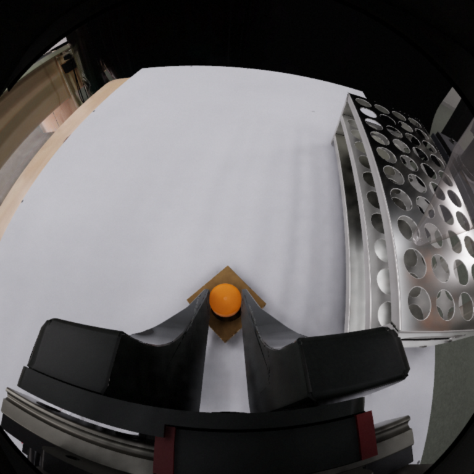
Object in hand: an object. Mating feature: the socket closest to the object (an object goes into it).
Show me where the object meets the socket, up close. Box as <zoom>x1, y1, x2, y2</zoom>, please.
<zoom>180, 250, 280, 350</zoom>
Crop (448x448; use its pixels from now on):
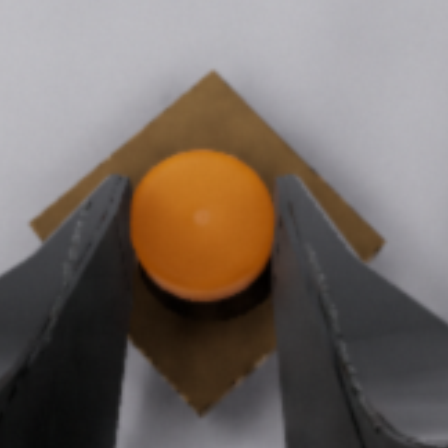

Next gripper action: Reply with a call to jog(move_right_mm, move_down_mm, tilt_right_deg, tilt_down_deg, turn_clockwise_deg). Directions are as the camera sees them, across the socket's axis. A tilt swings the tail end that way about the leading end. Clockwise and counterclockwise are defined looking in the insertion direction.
jog(1.0, 1.9, 1, -1, 0)

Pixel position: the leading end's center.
(203, 233)

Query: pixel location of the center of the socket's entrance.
(210, 247)

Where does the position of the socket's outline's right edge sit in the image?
(285, 248)

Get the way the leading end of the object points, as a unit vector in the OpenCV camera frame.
[-0.01, 0.47, 0.88]

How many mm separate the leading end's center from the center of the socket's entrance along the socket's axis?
Unclear from nearly end-on: about 0 to 9 mm. A look from the side would settle it.

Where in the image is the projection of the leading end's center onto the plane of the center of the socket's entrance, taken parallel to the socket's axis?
(203, 235)
